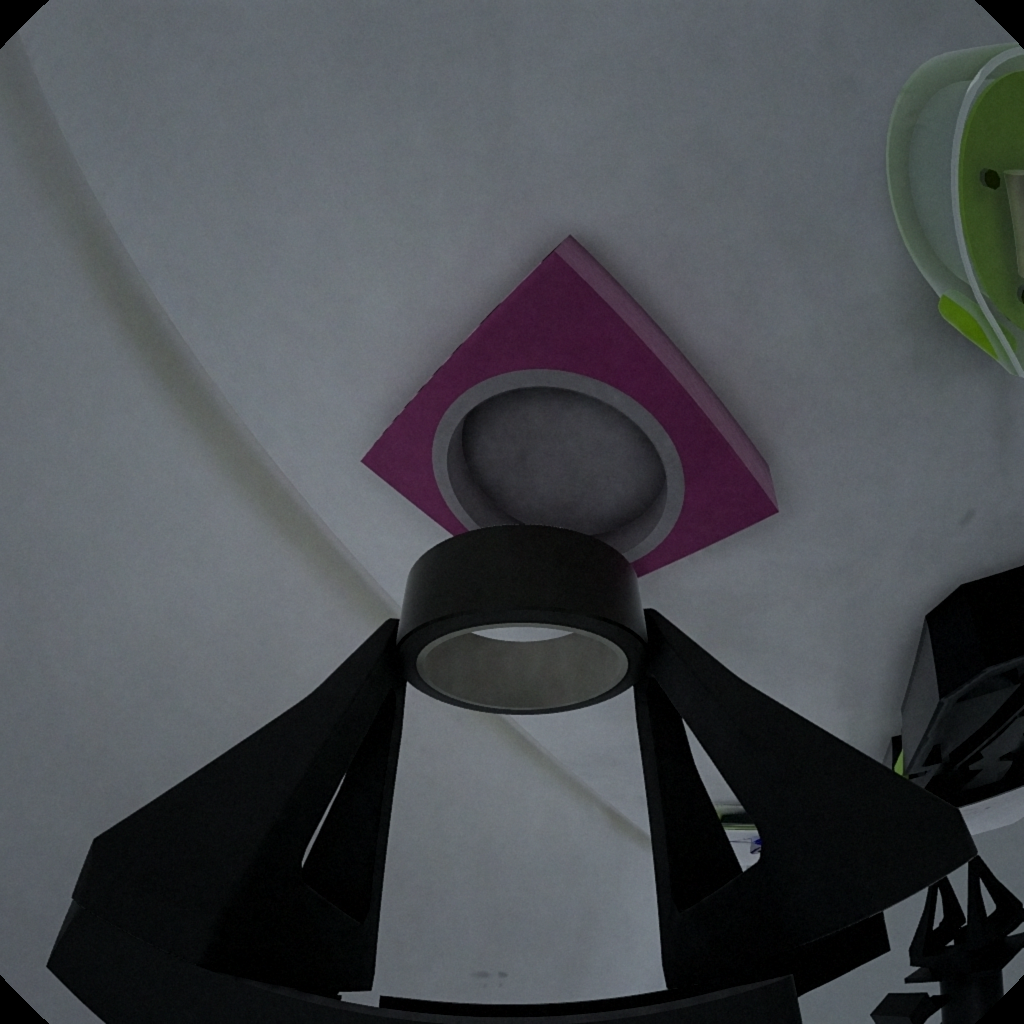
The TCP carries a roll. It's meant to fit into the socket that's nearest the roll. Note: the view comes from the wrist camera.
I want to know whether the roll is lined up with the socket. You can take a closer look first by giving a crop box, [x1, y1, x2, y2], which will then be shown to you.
[280, 250, 790, 760]
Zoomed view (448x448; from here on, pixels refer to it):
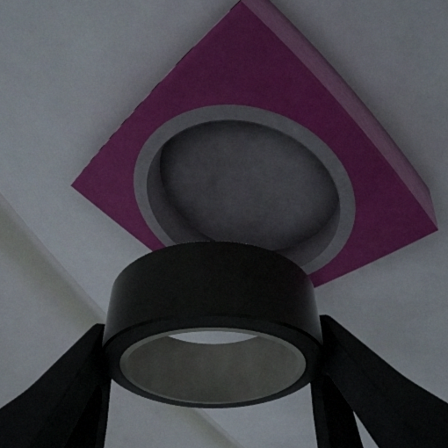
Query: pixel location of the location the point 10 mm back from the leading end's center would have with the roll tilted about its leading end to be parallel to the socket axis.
[202, 340]
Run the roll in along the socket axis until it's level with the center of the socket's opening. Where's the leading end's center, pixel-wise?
[234, 239]
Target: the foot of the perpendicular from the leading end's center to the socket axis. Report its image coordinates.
[218, 277]
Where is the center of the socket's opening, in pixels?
[240, 208]
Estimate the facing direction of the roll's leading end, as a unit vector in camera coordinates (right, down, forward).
[0.02, -0.73, 0.69]
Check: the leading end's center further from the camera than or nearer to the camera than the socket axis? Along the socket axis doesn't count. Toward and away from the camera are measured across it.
further
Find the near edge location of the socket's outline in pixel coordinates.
[265, 125]
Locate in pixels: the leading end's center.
[212, 307]
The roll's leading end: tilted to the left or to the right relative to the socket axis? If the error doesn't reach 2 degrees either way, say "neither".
left
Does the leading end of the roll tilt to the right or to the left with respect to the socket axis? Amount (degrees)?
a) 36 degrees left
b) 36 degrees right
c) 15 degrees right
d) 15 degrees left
d
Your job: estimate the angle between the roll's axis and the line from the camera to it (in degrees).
57
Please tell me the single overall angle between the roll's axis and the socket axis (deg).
15
